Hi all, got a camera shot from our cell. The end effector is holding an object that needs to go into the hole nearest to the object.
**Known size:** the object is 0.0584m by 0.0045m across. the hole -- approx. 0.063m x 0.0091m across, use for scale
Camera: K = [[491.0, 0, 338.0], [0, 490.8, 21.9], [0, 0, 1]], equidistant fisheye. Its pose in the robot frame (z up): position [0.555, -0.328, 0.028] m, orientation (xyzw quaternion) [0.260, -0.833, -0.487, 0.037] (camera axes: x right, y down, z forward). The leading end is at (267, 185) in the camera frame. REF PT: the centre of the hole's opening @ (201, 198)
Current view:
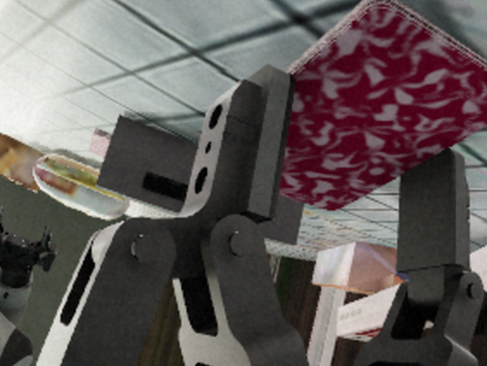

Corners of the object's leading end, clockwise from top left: (197, 153), (330, 201), (331, 211), (195, 165)
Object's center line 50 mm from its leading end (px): (362, 122)
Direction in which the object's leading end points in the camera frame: [-0.63, 0.57, 0.53]
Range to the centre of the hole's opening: 25.9 cm
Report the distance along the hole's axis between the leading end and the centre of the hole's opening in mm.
Hard to tell from nearly end-on: about 80 to 107 mm. A look from the side would settle it.
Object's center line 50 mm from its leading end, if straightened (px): (333, 165)
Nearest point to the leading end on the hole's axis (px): (258, 181)
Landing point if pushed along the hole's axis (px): (208, 201)
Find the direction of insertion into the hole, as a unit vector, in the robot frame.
[0.00, 1.00, 0.00]
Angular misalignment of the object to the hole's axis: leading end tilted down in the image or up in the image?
Down
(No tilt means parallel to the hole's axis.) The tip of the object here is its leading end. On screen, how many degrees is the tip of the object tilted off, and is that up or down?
16°, down
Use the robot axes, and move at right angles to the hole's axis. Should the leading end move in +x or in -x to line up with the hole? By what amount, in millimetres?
+x, 4 mm
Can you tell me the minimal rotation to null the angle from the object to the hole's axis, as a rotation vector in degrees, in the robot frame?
[-19, 0, 9]
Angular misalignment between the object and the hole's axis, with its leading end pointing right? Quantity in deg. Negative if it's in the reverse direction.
-13
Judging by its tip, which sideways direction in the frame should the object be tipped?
Right
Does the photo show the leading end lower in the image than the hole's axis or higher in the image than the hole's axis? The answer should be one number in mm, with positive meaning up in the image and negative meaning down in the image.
-1
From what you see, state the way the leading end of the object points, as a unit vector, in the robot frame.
[0.15, 0.94, 0.32]
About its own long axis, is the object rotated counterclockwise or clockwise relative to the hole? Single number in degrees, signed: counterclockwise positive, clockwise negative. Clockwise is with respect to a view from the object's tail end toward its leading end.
1
